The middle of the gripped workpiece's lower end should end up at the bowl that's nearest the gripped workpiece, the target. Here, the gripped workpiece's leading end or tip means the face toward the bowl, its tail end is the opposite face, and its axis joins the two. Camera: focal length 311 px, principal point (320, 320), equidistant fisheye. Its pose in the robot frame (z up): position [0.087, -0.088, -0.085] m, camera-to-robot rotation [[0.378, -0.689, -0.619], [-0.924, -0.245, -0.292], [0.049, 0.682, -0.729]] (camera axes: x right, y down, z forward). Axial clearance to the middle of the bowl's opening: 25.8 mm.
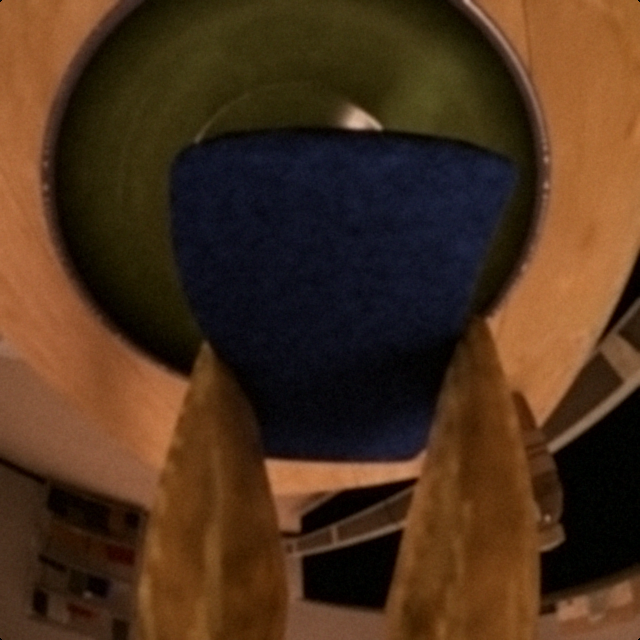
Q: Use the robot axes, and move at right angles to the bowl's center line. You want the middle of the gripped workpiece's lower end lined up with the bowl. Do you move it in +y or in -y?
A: +y

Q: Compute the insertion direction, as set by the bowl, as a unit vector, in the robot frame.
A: [0.00, 0.00, -1.00]

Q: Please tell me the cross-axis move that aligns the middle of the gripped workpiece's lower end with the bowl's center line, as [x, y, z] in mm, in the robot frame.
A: [7.4, 19.7, 0.0]

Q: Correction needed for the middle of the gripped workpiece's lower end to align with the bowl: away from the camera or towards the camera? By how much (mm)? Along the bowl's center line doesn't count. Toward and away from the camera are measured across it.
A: 15.0 mm towards

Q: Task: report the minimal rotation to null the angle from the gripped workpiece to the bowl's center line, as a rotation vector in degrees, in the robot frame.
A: [6, -1, 0]

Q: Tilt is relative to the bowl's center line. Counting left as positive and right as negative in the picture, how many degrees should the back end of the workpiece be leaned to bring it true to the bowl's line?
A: -5°

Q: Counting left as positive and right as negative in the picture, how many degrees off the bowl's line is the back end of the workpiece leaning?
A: 5°

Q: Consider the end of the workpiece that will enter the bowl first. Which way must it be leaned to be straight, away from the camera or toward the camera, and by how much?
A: Toward the camera, 4°

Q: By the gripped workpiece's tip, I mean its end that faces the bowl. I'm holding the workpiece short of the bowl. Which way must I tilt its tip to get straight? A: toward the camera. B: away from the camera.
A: A

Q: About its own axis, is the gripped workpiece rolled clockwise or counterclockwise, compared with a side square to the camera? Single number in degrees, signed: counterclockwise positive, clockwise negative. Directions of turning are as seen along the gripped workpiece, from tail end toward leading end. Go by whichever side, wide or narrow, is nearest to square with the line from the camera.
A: +1

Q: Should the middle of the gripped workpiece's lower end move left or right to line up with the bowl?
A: left

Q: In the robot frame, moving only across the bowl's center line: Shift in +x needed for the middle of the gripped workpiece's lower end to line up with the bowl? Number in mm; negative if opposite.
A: +7.4

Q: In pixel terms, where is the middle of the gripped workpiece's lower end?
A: (341, 321)

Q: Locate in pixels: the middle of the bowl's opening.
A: (291, 241)

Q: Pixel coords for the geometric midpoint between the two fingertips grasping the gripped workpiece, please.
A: (338, 322)

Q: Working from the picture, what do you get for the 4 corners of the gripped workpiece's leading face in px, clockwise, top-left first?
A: (186, 143), (479, 129), (422, 417), (266, 420)

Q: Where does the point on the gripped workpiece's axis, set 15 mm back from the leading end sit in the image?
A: (341, 355)

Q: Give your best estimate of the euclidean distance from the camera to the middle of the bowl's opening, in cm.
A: 10.9 cm

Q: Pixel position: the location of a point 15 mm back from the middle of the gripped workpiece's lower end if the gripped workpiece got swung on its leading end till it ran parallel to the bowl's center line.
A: (346, 357)

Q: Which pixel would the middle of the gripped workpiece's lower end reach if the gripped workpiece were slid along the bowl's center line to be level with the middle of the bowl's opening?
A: (334, 274)
